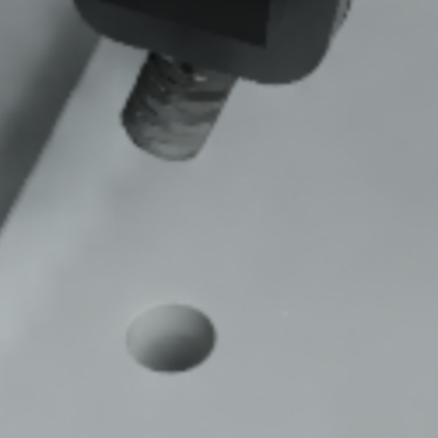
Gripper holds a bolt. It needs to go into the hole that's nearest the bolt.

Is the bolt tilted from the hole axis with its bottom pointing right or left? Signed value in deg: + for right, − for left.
-22

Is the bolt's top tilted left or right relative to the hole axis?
right

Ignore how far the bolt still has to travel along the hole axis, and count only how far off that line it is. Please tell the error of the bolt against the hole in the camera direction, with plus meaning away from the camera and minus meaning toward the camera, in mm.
+3 mm

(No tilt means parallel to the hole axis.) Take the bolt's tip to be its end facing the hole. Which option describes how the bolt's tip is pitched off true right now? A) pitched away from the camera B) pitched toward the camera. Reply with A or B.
B

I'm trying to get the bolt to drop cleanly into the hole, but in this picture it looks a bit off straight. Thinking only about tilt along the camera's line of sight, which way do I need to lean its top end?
Toward the camera

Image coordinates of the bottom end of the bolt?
(160,132)

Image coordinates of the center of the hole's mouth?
(170,336)

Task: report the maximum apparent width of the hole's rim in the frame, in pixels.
88

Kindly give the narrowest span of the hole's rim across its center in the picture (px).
68

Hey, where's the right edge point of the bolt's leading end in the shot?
(202,143)

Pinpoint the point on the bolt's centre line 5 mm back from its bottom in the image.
(180,91)

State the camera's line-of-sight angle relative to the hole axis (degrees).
38

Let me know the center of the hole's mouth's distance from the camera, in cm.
21.0 cm

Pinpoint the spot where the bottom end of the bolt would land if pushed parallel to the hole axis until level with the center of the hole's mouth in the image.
(165,317)

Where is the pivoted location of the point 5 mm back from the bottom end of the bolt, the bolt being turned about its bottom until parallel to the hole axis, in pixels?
(159,94)
